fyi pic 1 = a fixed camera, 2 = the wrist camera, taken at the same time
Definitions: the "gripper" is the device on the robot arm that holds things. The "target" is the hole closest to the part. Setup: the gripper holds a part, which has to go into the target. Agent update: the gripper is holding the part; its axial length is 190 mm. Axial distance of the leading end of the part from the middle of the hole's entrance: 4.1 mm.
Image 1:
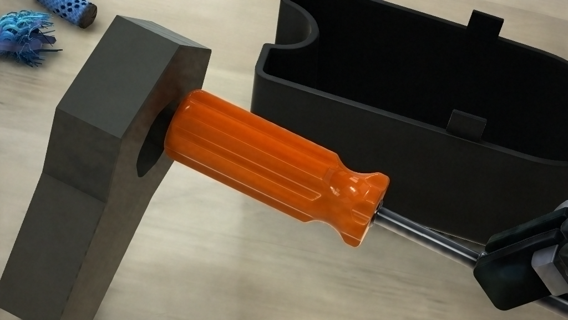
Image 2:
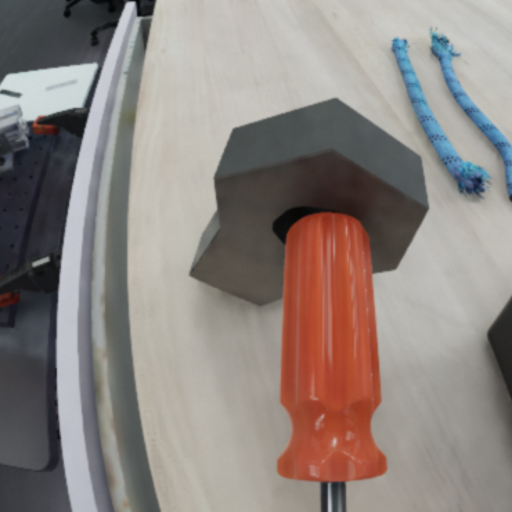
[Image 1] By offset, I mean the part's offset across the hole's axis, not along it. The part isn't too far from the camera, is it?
No, it isn't.
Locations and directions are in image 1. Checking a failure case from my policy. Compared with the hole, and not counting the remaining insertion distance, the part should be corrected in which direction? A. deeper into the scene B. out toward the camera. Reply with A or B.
A
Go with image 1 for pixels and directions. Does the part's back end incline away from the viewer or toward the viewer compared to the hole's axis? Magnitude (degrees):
6° away
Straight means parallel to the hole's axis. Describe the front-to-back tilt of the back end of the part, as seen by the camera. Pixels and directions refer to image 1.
Leaning away from the camera
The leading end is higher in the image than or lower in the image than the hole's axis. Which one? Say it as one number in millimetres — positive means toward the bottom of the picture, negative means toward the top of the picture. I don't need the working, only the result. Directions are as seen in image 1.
-10
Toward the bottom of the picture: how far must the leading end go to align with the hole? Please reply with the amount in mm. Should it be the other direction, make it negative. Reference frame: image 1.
10
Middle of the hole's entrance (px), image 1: (157, 138)
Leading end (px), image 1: (176, 119)
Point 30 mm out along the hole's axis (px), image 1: (224, 171)
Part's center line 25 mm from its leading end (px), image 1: (233, 146)
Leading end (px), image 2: (327, 228)
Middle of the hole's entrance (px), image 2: (315, 232)
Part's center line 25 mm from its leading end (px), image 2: (328, 292)
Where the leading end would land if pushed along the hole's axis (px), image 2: (328, 219)
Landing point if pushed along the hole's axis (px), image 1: (166, 114)
